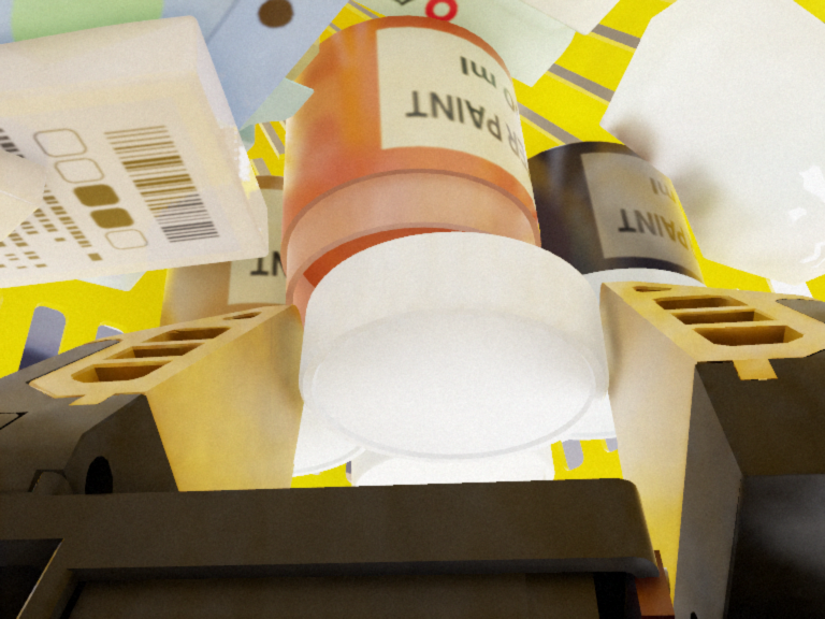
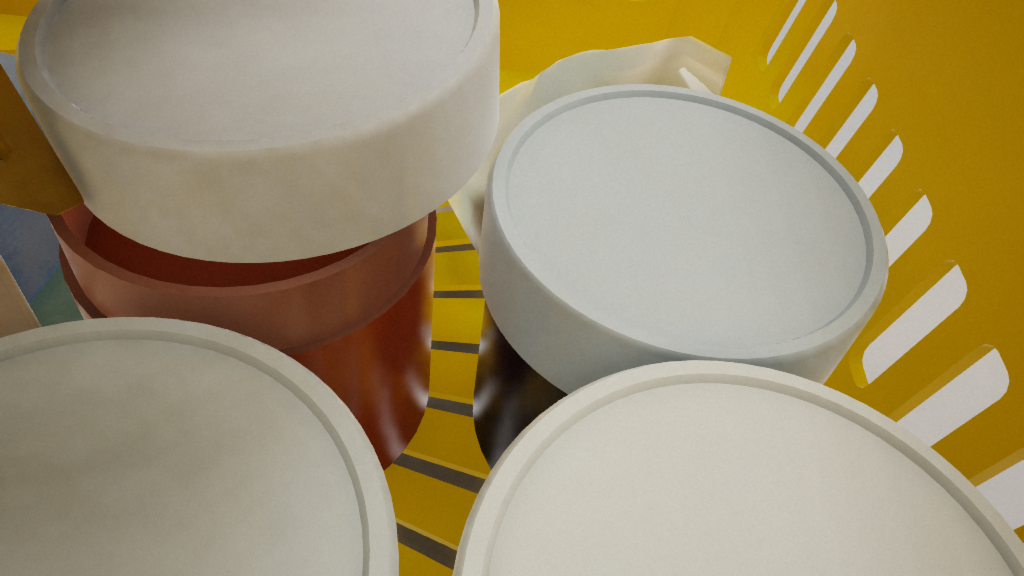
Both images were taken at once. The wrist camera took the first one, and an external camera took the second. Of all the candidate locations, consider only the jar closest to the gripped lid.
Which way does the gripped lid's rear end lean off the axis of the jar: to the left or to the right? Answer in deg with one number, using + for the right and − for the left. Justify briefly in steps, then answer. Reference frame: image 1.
Leading end at [451, 327]
10 mm back along its center line: [452, 372]
If it were straight, that would be at [456, 373]
The difference has a component of 3.6 px to the left
At about 5.55 px/mm, that's 3.6 / 5.55 = 0.6 mm
Its rear end leans asin(0.6 / 10) = 3° that way, so its leading end points to the right
Final answer: -3

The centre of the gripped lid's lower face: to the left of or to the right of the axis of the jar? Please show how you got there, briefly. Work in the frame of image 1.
Leading end at [451, 327], jar at [414, 303]
Gap along the axis ≈ 5.2 mm
Pushed straight on, it lands at [449, 304]
Its miss has a component of 34.9 px to the right
Scale that way ≈ 5.26 px/mm
Offset = 34.9 / 5.26 = 6.6 mm
Final answer: Right

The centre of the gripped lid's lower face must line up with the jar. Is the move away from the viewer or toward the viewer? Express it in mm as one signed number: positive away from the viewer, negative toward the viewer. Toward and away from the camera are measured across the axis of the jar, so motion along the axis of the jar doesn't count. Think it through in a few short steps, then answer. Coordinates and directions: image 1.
Image 1: leading end at [451, 327], jar at [414, 303]
Image 2: leading end at [290, 112], jar at [245, 156]
Let g be the gap along the axis, d the offset away from image 1's camera, and s the offset to the right in image 1
s ≈ 6.6 mm
In image 1 it looks 4.8 mm out along the axis: 0.83 g + 0.56 d - 0.01 s = 4.8
In image 2 it looks 4.9 mm out along the axis: 0.78 g - 0.59 d + 0.23 s = 4.9
Solving: g = 5.1 mm, d = 1.1 mm
Final answer: -1.1

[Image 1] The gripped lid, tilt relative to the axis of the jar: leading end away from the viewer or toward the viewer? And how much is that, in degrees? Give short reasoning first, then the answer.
If it were straight, the gripped lid would be seen about 58° from end-on
It's seen about 55° from end-on
Its rear end leans 58 - 55 = 3° toward the viewer, so its leading end points away from the viewer
Final answer: Away, 3°
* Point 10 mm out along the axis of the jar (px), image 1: [417, 349]
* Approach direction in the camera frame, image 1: [-0.05, -0.83, 0.55]
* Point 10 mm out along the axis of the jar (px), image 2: [233, 93]
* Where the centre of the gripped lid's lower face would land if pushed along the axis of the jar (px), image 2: [294, 144]

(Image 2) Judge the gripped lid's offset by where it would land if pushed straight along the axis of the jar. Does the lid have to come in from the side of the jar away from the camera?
Yes

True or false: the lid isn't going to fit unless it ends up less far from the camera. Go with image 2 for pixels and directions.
True
